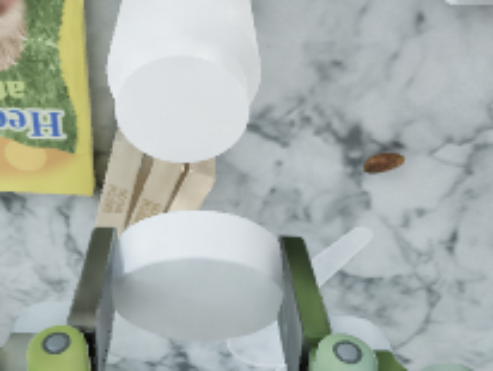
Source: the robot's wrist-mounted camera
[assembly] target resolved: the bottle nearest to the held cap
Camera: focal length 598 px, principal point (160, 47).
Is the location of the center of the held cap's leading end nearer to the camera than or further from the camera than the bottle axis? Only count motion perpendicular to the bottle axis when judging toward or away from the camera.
further
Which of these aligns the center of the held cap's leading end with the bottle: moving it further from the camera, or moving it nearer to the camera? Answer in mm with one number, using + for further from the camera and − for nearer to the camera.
-25.0
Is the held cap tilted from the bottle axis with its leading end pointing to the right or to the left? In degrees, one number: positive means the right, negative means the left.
0
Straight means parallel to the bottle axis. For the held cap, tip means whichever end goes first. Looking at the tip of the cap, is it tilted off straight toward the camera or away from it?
Toward
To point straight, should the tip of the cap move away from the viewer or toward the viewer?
away
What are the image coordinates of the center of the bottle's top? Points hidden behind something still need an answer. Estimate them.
(181, 112)
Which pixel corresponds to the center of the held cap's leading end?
(197, 258)
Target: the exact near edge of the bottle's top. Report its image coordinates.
(182, 54)
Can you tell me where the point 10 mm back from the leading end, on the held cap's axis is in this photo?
(197, 292)
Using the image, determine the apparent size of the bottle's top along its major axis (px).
135 px
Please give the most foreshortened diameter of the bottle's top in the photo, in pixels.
107 px
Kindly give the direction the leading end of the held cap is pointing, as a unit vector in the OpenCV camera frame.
[0.05, -0.66, 0.75]
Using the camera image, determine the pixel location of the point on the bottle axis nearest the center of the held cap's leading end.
(178, 192)
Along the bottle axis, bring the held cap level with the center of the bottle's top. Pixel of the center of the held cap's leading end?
(197, 173)
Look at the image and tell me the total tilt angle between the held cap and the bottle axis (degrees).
10°
